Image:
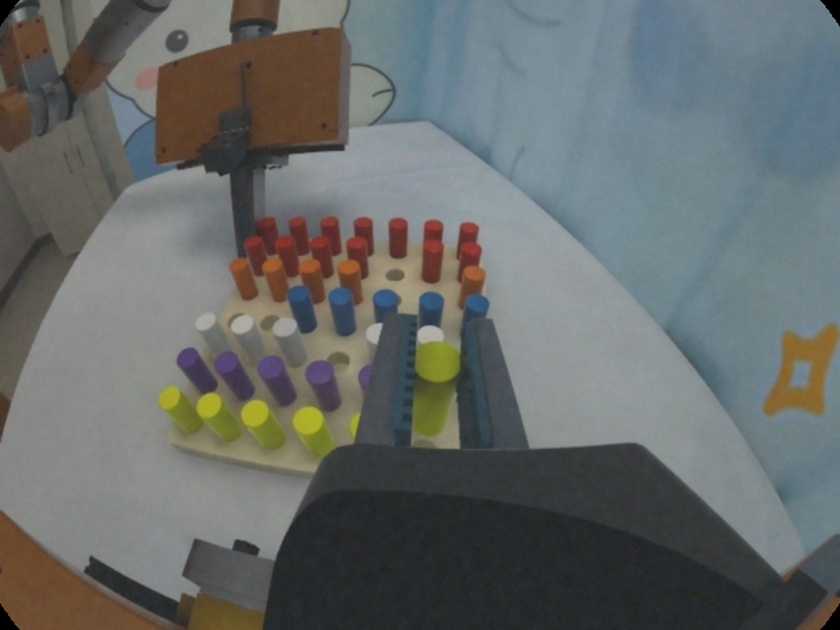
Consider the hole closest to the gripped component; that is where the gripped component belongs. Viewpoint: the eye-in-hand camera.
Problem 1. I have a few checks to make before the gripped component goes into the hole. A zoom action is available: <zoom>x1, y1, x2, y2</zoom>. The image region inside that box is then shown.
<zoom>330, 360, 520, 550</zoom>
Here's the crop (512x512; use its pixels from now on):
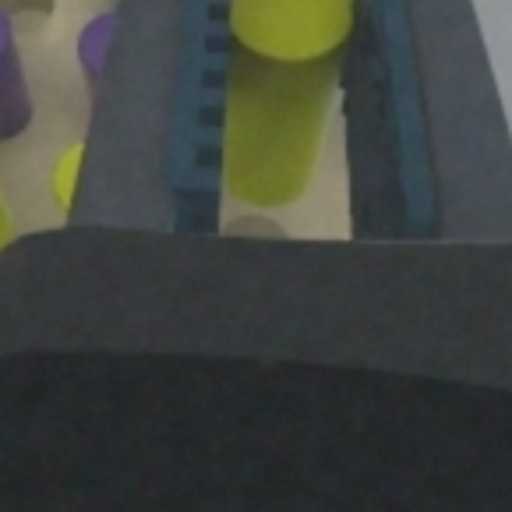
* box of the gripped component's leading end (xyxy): [214, 118, 316, 208]
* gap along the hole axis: 47.2 mm
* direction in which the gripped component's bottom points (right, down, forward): [-0.04, 0.67, 0.74]
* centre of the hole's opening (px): [253, 249]
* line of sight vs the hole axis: 20°
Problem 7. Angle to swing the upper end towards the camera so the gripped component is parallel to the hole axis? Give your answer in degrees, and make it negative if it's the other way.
0
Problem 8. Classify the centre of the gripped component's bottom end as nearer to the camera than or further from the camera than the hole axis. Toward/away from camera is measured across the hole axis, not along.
nearer
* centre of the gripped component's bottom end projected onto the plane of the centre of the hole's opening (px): [250, 269]
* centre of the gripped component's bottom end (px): [265, 162]
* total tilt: 1°
